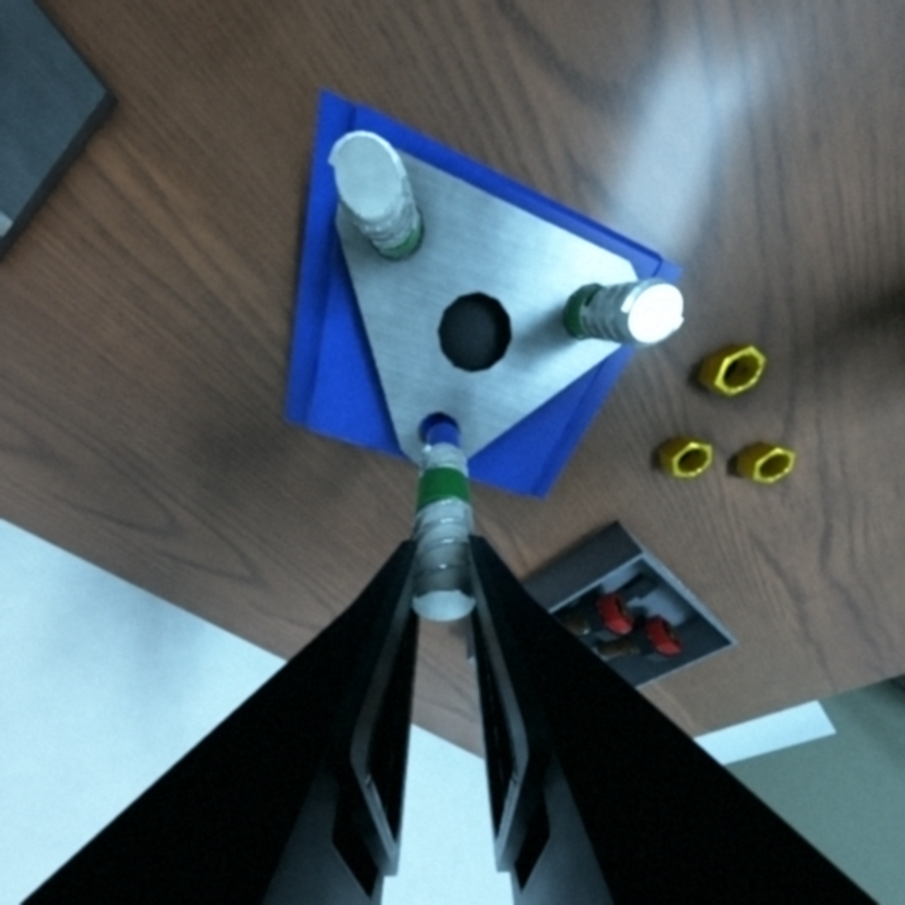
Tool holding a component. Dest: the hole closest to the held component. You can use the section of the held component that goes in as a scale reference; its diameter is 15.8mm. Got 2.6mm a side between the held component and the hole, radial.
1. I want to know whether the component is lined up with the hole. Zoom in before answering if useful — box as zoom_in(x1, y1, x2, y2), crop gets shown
zoom_in(380, 390, 530, 540)
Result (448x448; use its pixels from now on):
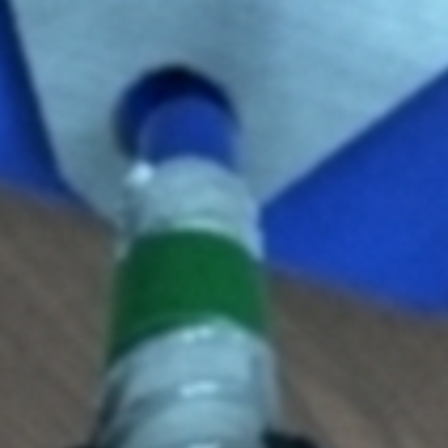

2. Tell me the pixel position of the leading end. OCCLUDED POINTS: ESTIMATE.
[189, 129]

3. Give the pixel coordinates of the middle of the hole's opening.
[175, 125]

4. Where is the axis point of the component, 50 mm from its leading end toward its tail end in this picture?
[188, 347]

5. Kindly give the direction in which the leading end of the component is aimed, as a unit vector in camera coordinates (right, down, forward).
[-0.02, -0.58, 0.81]

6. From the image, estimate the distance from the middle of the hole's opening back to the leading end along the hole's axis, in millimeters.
10 mm

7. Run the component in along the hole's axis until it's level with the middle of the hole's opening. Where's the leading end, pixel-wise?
[189, 108]

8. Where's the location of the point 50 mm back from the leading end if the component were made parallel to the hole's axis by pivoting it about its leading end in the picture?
[183, 295]

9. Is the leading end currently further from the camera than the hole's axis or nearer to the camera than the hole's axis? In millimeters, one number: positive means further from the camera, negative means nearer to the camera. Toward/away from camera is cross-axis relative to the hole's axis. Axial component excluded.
-3

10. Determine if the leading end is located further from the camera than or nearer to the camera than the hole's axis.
Nearer

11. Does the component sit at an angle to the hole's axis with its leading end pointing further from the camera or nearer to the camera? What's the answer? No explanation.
Nearer

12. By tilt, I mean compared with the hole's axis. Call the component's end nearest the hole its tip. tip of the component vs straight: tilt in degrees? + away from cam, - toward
-9°

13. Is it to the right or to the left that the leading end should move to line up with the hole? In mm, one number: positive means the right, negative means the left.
-2

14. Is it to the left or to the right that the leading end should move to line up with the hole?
Left

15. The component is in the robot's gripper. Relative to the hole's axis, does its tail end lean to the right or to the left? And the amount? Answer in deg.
Right, 1 degree

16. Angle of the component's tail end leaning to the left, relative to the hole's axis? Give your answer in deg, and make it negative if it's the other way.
-1

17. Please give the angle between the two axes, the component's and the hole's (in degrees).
9 degrees
